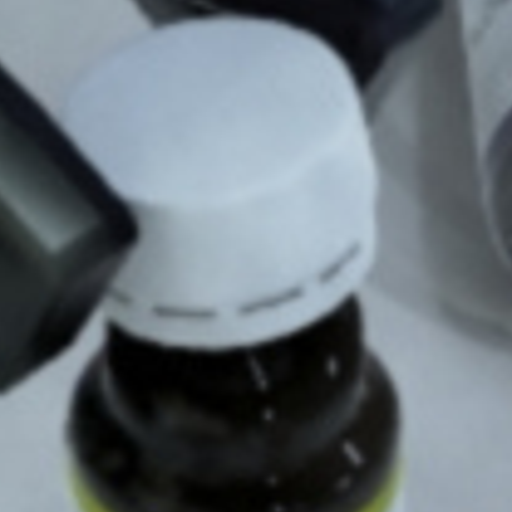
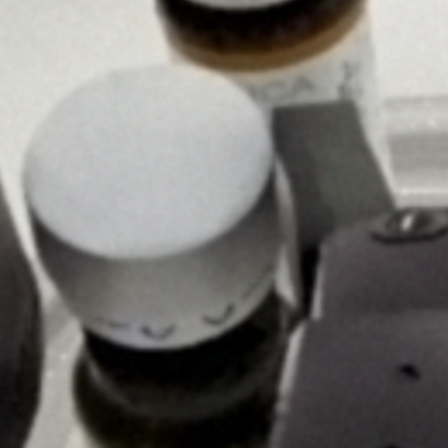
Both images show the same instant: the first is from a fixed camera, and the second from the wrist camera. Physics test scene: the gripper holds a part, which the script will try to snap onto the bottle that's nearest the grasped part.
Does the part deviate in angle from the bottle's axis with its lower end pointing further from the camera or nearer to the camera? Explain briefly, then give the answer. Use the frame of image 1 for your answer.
Lower end at (230, 255)
10 mm back along its center line: (210, 146)
If it were straight, that would be at (230, 152)
The difference has a component of 7.1 px further from the camera
At about 9.72 px/mm, that's 7.1 / 9.72 = 0.7 mm
Its rear end leans asin(0.7 / 10) = 4° that way, so its lower end points nearer to the camera
=> Nearer

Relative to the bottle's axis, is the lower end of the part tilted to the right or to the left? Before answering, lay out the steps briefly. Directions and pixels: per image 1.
Lower end at (230, 255)
10 mm back along its center line: (210, 146)
If it were straight, that would be at (230, 152)
The difference has a component of 19.6 px to the left
At about 14.38 px/mm, that's 19.6 / 14.38 = 1.4 mm
Its rear end leans asin(1.4 / 10) = 8° that way, so its lower end points to the right
=> Right
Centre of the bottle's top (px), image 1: (234, 323)
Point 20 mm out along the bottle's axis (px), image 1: (233, 117)
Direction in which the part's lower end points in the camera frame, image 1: [0.14, 0.78, 0.60]
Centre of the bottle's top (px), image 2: (177, 301)
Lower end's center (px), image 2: (165, 252)
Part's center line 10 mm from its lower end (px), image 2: (151, 182)
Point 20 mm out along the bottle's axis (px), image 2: (137, 139)
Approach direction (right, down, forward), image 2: [0.20, 0.67, 0.71]
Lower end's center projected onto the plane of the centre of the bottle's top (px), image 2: (178, 303)
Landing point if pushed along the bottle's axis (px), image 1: (231, 322)
